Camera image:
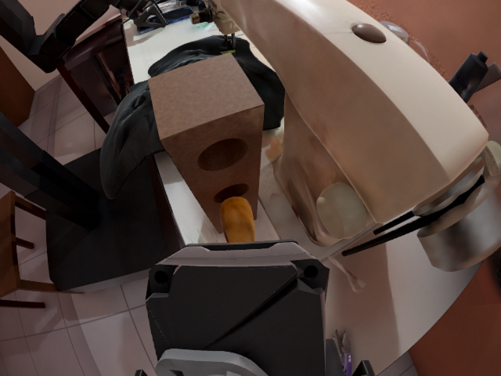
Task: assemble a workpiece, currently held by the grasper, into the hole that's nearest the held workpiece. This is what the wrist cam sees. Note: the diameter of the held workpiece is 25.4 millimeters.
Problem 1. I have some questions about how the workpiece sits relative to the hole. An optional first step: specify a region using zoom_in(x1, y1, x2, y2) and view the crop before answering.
zoom_in(170, 150, 280, 260)
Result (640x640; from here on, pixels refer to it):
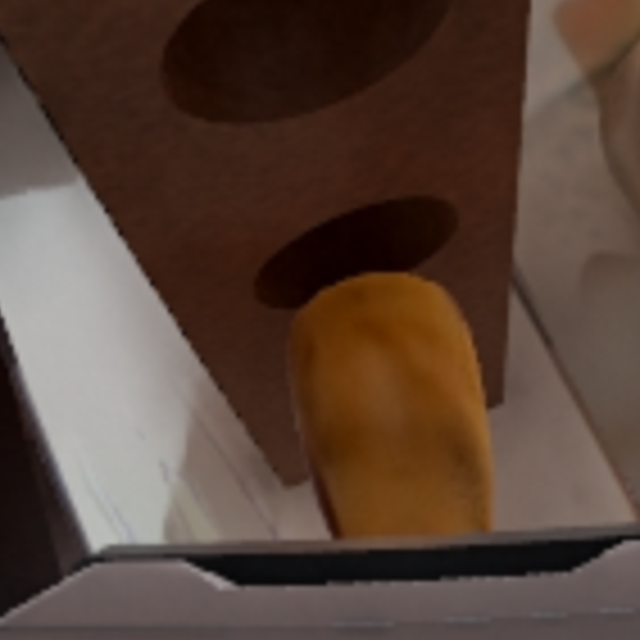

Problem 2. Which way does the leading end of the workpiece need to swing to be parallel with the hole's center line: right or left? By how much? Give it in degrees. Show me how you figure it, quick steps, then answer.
Leading end at (367, 287)
30 mm back along its center line: (406, 497)
If it were straight, that would be at (449, 485)
The difference has a component of 43.8 px left
At about 7.6 px/mm, that's 43.8 / 7.6 = 5.8 mm
Its tail end leans asin(5.8 / 30) = 11° that way, so its leading end points right
Answer: 11 deg left

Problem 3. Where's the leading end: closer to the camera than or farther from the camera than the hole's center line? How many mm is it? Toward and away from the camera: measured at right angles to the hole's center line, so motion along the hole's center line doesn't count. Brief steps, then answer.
Leading end at (367, 287), hole at (357, 255)
Gap along the axis ≈ 4.0 mm
Pushed straight in, it lands at (356, 262)
Its miss has a component of 6.4 px farther from the camera
Scale that way ≈ 2.64 px/mm
Offset = 6.4 / 2.64 = 2.4 mm
Answer: 2.4 mm farther
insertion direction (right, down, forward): [-0.38, -0.85, 0.36]
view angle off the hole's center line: 68 deg
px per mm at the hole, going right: 7.3
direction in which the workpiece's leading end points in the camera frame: [-0.20, -0.90, 0.38]
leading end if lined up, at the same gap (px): (367, 281)
